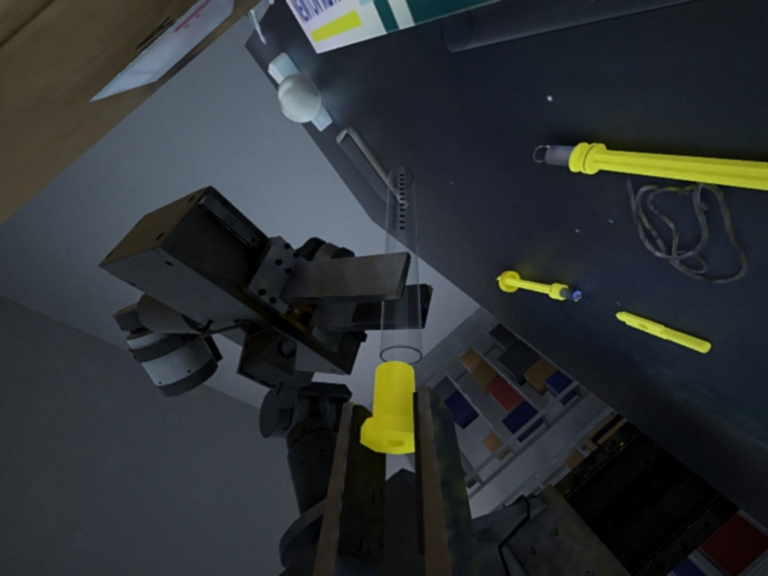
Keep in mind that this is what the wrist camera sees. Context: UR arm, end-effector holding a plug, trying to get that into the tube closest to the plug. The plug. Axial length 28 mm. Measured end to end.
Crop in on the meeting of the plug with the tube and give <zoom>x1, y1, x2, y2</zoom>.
<zoom>310, 310, 500, 500</zoom>
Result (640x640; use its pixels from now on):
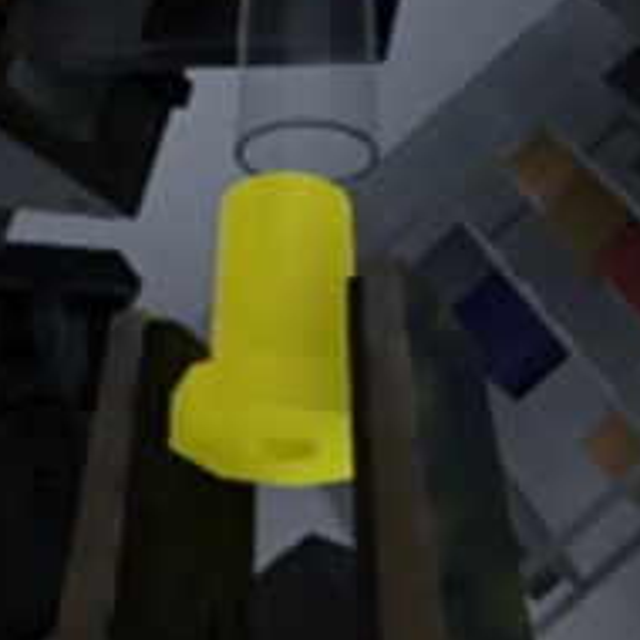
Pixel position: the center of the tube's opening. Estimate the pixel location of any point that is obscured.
(306, 158)
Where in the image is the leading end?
(285, 205)
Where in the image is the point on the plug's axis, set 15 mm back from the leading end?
(284, 323)
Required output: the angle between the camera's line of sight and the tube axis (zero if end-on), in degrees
64
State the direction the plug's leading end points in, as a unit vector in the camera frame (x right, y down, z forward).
[0.03, -0.71, 0.70]
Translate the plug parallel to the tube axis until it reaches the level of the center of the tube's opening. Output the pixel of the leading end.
(286, 149)
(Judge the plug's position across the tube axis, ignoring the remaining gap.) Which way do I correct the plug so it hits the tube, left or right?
right
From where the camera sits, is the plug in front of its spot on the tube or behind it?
in front
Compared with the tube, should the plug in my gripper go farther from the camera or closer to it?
It should go farther from the camera.
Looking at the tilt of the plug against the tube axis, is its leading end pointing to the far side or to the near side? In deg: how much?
6° to the far side
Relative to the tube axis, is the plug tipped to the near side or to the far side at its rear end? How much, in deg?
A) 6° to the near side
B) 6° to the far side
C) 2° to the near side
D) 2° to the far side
A
